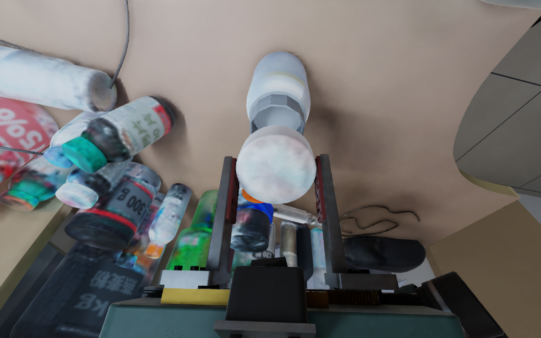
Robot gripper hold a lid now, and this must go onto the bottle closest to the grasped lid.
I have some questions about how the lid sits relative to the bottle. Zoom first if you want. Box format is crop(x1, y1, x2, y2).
crop(200, 70, 350, 220)
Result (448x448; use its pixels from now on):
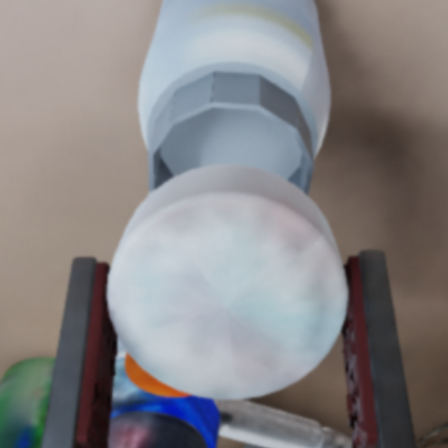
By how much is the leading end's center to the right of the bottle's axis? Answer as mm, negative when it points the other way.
1
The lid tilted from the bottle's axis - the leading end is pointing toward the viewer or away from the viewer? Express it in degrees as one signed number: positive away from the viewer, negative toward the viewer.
17
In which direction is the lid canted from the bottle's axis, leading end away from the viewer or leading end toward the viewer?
away
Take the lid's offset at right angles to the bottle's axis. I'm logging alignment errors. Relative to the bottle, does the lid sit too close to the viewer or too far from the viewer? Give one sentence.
It sits too far from the viewer.
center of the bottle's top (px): (229, 178)
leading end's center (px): (228, 266)
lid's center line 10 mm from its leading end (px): (227, 286)
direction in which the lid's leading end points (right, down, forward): [0.05, -0.49, 0.87]
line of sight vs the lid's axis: 27°
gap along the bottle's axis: 32 mm
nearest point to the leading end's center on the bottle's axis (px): (224, 256)
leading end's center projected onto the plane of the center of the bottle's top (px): (232, 187)
